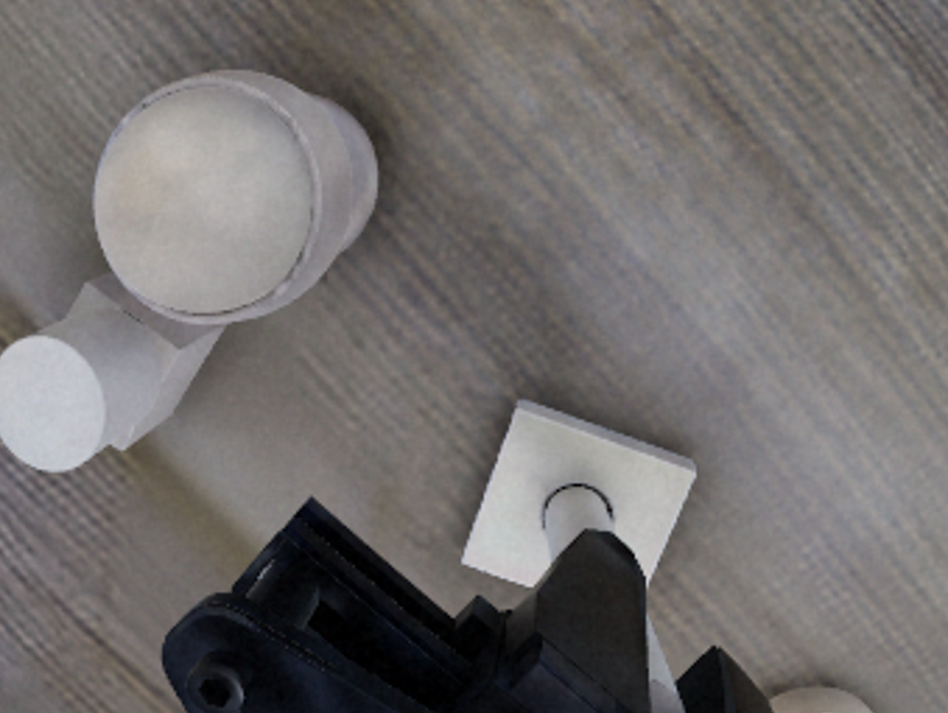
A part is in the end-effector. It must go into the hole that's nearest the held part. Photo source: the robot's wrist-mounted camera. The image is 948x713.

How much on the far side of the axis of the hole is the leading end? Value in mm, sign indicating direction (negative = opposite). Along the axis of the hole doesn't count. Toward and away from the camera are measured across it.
-1.6

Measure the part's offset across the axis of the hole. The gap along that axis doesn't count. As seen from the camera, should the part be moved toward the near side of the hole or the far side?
far

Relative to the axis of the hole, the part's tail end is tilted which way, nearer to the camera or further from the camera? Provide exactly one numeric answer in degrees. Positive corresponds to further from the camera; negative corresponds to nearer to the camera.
-8.9

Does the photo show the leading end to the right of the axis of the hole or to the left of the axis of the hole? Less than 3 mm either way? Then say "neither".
neither

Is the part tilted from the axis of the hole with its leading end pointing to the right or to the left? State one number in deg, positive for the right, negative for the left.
-5.7
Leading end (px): (576, 517)
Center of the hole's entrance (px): (577, 518)
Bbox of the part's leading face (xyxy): [544, 486, 607, 547]
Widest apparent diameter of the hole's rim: 71 px
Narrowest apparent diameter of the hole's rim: 66 px
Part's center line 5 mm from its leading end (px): (577, 522)
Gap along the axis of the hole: 3.5 mm
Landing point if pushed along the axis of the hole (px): (576, 511)
